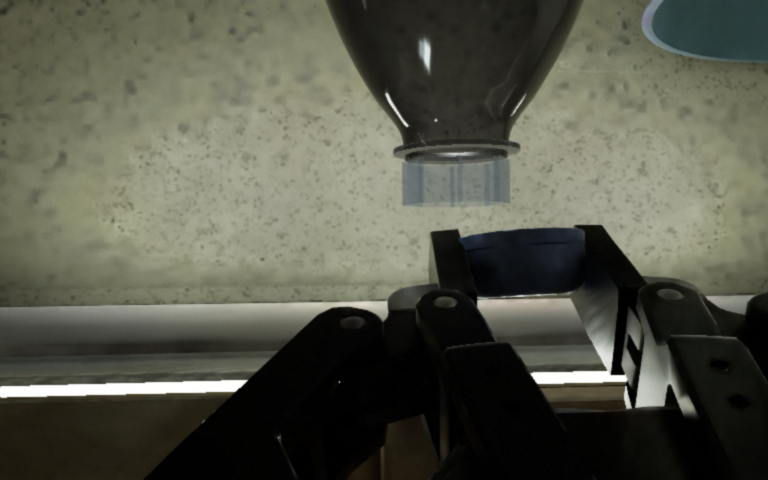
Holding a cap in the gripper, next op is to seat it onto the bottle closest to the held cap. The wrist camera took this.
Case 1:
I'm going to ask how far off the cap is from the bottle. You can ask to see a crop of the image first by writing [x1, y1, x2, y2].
[270, 0, 710, 440]
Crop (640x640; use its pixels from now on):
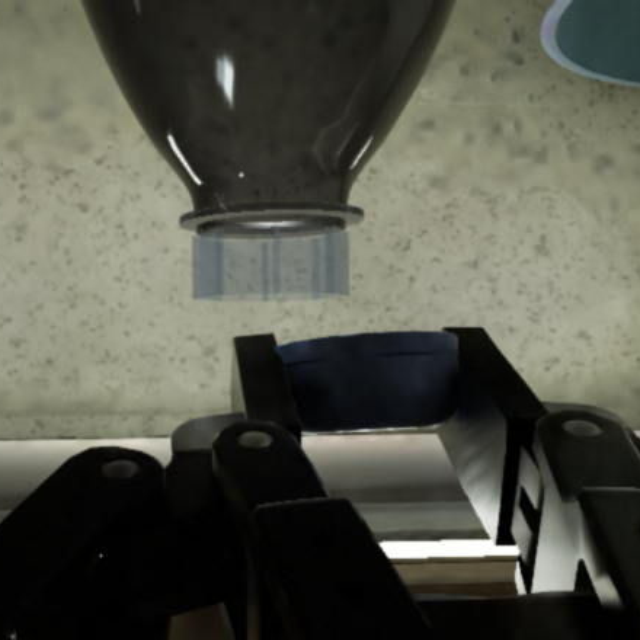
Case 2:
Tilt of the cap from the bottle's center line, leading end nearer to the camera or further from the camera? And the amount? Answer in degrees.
Further, 5°
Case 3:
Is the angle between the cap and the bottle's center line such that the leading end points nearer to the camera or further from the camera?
Further
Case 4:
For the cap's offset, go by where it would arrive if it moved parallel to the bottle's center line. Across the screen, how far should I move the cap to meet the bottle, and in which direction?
15.3 mm to the left
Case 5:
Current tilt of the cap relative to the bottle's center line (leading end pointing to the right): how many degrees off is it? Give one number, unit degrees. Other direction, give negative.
-4
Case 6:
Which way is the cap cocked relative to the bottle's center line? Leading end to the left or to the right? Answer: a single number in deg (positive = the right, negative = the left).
-4
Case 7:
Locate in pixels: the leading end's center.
(360, 343)
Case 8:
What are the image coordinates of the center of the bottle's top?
(271, 298)
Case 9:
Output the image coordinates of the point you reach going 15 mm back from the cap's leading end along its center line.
(367, 429)
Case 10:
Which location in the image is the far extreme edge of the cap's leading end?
(357, 351)
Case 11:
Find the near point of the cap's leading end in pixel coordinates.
(364, 332)
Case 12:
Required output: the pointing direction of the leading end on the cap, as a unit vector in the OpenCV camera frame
[-0.06, -0.99, 0.11]
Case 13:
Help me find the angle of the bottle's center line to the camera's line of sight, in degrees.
87°
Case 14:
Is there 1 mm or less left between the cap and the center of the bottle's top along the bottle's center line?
No
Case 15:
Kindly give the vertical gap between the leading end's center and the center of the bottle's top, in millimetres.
7.9 mm
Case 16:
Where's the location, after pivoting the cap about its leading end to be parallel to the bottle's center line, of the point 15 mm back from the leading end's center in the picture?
(361, 429)
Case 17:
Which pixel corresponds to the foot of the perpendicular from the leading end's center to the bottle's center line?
(271, 343)
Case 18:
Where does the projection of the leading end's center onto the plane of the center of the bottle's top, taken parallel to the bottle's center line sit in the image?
(360, 297)
